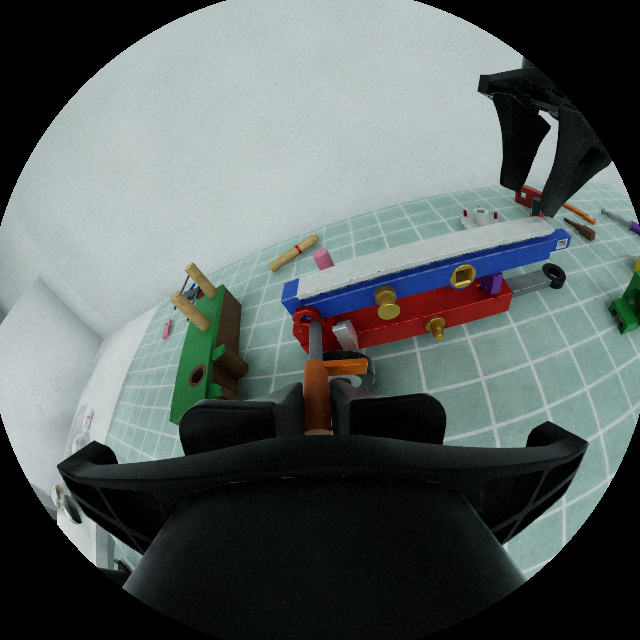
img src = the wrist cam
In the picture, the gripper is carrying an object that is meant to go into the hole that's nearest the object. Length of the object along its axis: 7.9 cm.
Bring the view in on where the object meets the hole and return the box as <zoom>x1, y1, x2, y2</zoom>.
<zoom>260, 270, 360, 370</zoom>
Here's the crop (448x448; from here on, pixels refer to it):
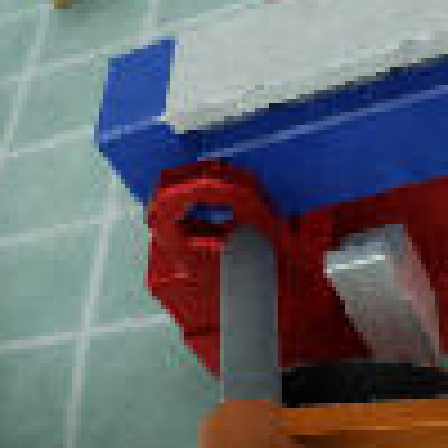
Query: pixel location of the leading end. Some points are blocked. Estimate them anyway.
x=246, y=235
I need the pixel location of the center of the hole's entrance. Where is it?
x=209, y=226
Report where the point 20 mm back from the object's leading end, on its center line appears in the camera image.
x=249, y=330
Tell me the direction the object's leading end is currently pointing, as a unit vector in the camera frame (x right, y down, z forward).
[-0.03, -0.66, 0.75]
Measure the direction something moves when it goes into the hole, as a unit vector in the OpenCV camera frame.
[0.03, -0.76, 0.65]
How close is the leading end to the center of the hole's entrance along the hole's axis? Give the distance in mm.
1.5 mm
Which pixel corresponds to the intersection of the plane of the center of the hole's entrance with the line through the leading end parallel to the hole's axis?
x=247, y=227
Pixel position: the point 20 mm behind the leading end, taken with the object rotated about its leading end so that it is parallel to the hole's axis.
x=240, y=342
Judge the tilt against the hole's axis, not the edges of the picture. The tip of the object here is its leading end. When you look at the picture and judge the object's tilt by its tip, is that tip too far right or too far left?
The tip is too far left.
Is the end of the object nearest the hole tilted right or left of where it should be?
left
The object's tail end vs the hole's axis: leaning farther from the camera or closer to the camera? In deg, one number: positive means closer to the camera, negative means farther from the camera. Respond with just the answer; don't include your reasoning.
+8
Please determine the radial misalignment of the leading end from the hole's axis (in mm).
5.9
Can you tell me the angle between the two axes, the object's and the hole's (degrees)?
9
